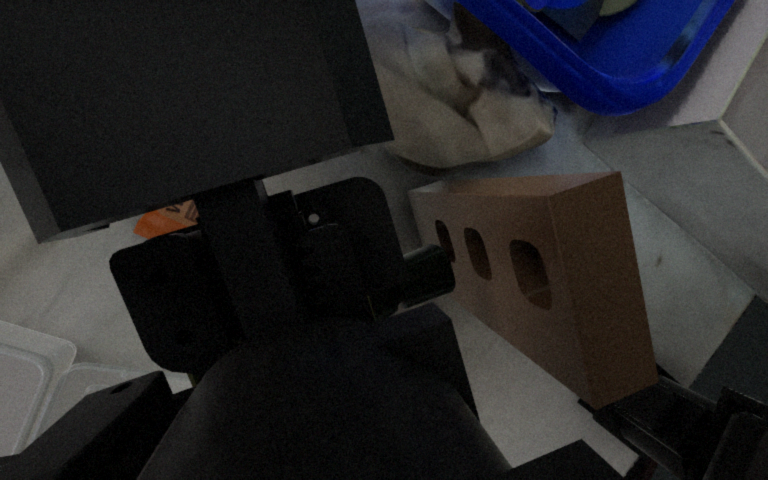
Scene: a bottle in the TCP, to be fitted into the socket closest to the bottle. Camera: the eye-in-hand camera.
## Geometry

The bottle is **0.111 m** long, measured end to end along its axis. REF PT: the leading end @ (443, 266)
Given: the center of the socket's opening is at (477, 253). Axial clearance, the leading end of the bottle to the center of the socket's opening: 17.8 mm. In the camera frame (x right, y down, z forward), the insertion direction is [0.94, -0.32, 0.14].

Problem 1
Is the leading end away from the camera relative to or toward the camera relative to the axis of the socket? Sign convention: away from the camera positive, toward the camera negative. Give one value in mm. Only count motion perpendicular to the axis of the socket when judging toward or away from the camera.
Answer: -2
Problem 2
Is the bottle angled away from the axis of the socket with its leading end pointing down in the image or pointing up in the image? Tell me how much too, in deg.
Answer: Up, 1°
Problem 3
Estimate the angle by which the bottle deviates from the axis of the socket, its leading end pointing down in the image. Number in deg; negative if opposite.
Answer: -1
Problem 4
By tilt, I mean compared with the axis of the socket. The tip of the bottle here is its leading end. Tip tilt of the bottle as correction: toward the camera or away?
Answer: As correction, the tip should be tilted 7° toward the camera.
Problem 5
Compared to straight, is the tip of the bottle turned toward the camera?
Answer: No
